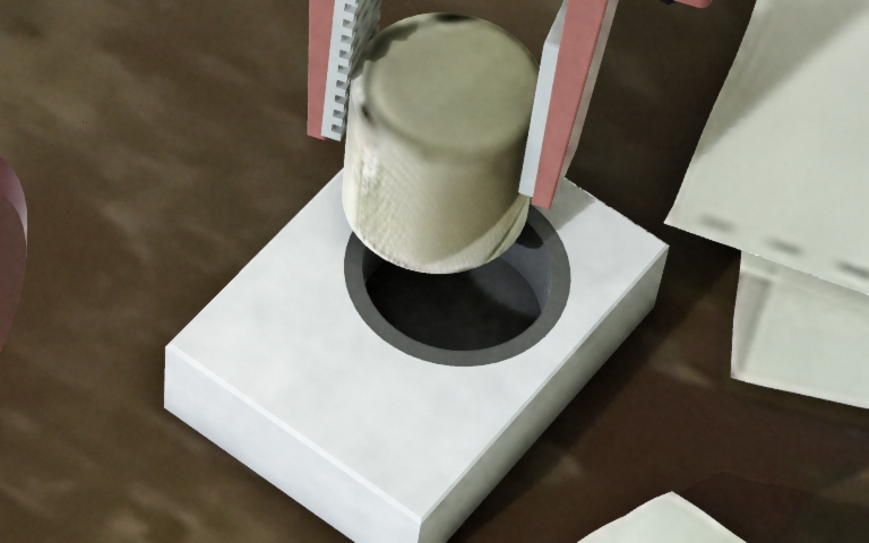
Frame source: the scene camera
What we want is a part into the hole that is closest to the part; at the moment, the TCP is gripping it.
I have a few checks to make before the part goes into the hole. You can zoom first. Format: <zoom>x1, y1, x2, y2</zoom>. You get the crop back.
<zoom>170, 0, 670, 500</zoom>
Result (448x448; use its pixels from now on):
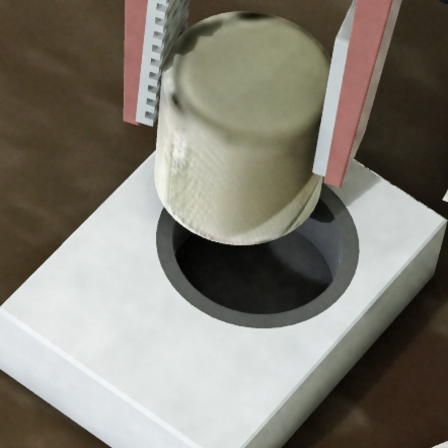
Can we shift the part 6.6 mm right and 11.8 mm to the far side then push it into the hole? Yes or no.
No. That move goes the wrong way. Tilt the part's tail end 3 degrees to the near side, pivoting on its leading end. Move the part 6.6 mm right and 11.8 mm to the near side. Then push it straight in.
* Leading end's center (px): (237, 181)
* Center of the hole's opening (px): (257, 242)
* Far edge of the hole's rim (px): (268, 173)
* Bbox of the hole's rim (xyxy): [172, 172, 342, 314]
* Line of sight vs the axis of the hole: 35 degrees
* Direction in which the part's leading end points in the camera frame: [-0.07, 0.60, 0.80]
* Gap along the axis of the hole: 5.6 mm
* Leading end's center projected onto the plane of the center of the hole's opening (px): (235, 195)
